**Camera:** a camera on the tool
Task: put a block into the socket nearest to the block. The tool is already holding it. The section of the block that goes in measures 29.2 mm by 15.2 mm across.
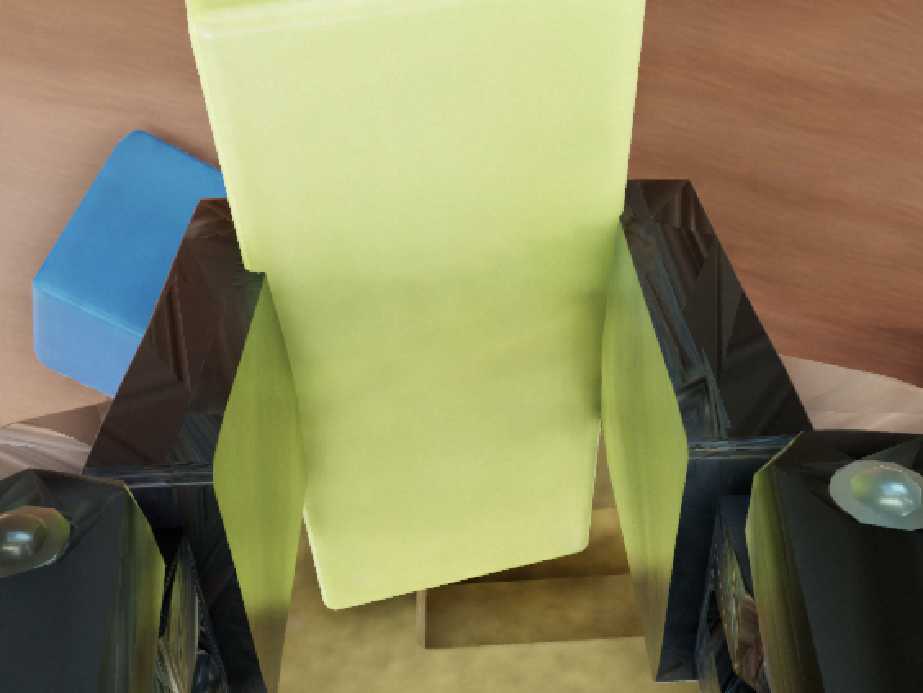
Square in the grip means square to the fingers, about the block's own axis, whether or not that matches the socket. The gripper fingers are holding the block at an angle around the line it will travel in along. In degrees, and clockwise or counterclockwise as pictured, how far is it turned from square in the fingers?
13 degrees, counterclockwise
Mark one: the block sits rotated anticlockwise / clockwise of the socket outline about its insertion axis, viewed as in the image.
anticlockwise
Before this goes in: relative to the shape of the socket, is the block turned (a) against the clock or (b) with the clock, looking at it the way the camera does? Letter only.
a
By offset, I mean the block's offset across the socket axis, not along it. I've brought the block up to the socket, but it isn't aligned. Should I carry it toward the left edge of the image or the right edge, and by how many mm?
The right edge, 12 mm
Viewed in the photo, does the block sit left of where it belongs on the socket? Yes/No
Yes
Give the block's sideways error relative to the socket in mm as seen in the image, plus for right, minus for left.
-12 mm
